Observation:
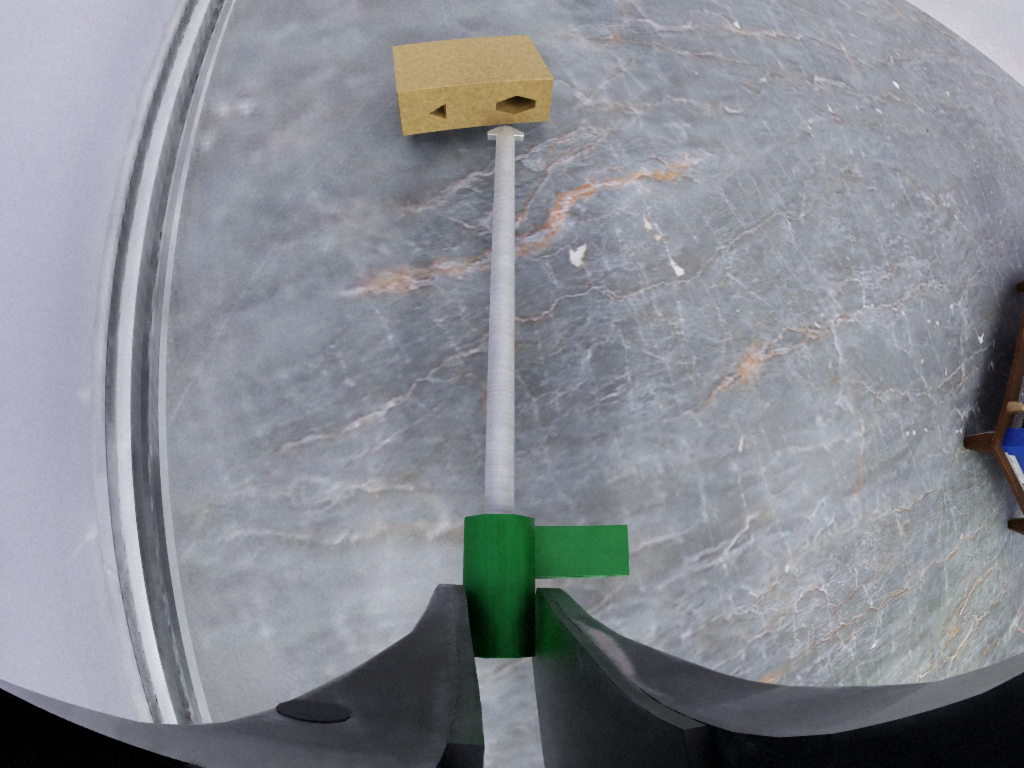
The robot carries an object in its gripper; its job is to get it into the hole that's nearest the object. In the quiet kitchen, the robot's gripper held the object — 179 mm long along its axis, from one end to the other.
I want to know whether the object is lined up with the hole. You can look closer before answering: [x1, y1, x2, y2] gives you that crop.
[430, 60, 590, 220]
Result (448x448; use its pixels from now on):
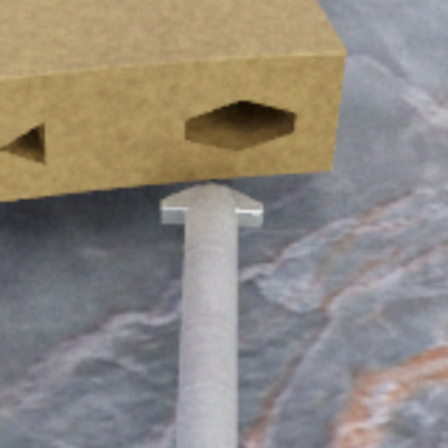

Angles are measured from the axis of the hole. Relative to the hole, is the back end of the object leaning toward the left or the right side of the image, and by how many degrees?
Toward the left side, 12 degrees

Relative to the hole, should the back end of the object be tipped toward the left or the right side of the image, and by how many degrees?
Toward the right side, 12 degrees

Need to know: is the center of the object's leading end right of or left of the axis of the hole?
left

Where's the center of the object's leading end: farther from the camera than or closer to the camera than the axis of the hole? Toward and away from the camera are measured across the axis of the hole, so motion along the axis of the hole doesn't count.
farther

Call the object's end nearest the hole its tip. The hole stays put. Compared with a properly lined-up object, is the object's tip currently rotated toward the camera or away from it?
The tip is rotated 5° away from the camera.
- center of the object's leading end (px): x=211, y=192
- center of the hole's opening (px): x=240, y=126
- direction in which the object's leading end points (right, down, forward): [0.00, -0.90, 0.44]
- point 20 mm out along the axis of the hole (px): x=274, y=205
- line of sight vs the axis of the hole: 35 degrees
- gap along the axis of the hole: 0.0030 m
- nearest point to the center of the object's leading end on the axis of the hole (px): x=245, y=137
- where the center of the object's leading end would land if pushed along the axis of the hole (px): x=207, y=180
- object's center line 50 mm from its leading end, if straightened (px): x=298, y=431
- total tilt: 12 degrees
